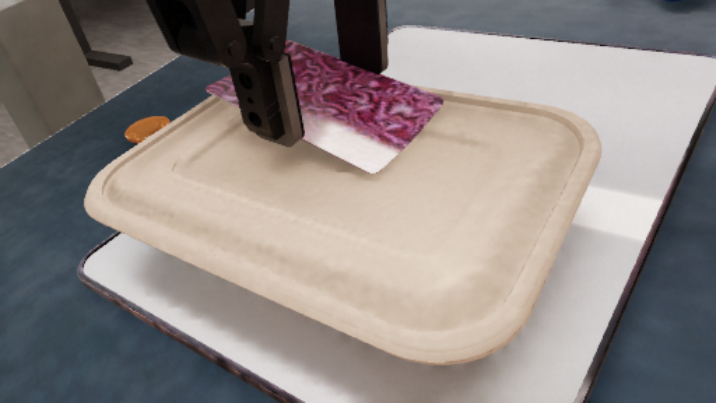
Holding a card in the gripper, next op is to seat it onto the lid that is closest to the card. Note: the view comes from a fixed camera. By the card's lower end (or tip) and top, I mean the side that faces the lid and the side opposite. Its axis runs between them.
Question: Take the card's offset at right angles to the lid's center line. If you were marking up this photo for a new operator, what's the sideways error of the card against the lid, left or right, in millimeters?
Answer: Right, 4 mm
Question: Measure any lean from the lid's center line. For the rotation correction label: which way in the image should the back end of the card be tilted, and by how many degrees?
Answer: Left, 10.8°
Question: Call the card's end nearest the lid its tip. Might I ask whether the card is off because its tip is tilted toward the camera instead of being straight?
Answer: No
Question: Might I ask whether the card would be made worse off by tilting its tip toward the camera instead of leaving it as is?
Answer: No
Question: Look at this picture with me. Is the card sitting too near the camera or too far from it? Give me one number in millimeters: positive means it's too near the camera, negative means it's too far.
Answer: -31 mm
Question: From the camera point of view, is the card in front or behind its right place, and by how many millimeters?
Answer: Behind, 31 mm
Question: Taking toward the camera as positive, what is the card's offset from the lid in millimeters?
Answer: -31 mm
